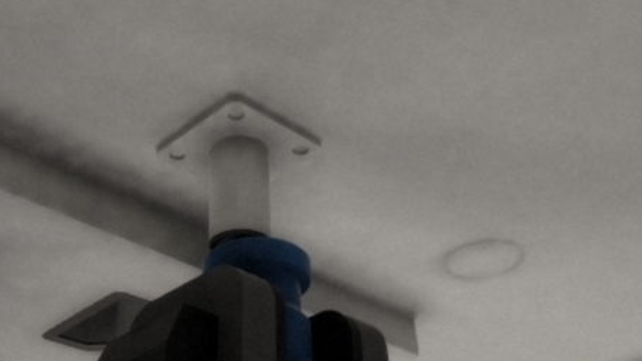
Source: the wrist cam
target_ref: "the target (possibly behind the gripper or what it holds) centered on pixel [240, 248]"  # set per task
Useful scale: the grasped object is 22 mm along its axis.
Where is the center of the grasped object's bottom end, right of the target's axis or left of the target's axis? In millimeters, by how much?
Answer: Right, 2 mm

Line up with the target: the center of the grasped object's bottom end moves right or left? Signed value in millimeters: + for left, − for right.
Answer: +2

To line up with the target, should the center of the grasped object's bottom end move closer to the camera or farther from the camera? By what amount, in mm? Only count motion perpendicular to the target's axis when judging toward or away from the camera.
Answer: Closer, 3 mm

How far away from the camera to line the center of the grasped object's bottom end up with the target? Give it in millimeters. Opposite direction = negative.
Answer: -3

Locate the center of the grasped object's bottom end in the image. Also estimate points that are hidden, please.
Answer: (257, 261)

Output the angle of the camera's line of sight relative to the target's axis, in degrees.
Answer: 61 degrees

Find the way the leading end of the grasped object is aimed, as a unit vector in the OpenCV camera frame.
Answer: [-0.04, -0.77, 0.64]

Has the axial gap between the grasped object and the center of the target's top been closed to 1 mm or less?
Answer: Yes

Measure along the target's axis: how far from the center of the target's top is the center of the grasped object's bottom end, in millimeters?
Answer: 0 mm

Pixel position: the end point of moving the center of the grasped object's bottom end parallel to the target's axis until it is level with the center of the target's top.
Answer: (257, 259)

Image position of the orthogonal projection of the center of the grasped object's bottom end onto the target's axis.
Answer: (240, 251)
